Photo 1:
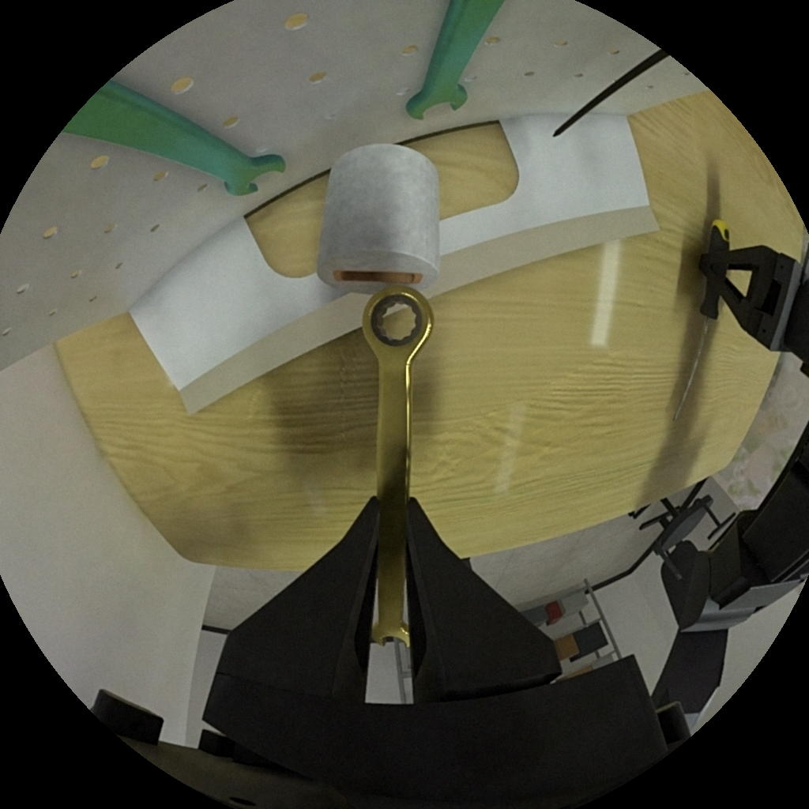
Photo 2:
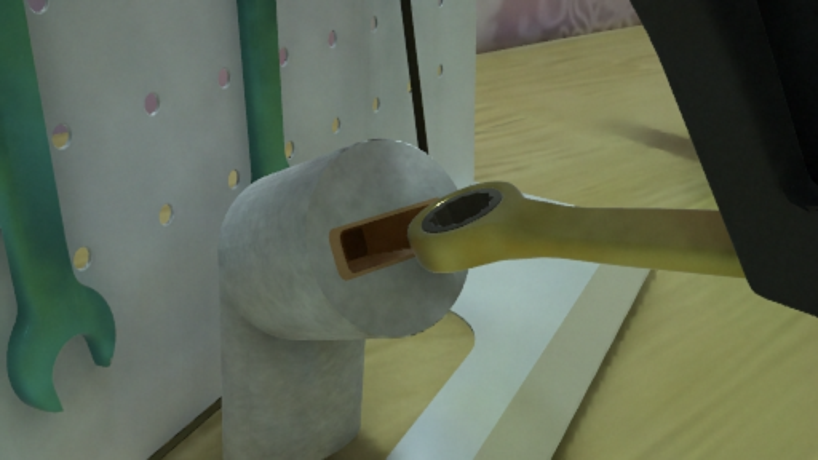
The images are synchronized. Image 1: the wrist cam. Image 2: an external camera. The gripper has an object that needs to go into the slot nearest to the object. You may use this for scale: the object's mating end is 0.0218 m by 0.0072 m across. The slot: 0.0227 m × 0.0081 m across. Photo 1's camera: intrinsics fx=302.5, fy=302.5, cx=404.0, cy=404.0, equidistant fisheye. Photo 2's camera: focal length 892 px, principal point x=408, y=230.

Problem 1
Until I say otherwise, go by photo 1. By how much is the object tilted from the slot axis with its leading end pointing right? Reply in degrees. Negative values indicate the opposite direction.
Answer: 0
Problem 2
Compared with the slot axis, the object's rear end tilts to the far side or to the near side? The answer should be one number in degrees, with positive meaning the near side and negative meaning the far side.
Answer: -9
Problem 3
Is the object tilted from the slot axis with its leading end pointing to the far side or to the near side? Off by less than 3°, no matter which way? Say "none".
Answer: Near side
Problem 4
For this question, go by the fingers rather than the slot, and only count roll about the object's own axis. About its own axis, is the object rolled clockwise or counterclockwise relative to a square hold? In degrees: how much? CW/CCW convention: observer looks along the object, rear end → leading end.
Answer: Counterclockwise, 13°
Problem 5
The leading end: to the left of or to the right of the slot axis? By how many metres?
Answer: Right, 0.0069 m
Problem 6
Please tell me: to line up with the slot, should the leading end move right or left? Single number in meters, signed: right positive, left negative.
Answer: -0.0069
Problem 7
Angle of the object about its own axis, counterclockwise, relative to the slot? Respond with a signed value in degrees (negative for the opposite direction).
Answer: 17
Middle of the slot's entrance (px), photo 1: x=377, y=276
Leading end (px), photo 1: x=399, y=286
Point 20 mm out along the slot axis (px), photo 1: x=374, y=339
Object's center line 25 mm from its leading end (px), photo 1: x=396, y=367
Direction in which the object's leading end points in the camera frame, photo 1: [0.04, -0.98, -0.20]
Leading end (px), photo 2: x=430, y=223
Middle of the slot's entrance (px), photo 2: x=393, y=237
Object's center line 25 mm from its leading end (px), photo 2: x=523, y=229
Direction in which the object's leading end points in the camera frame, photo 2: [-0.60, -0.05, 0.80]
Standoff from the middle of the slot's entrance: 0.0030 m
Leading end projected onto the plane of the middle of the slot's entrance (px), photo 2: x=421, y=225
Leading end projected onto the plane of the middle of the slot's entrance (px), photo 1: x=400, y=277
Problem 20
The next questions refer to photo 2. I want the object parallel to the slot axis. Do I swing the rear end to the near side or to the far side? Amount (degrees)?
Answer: Near side, 1°
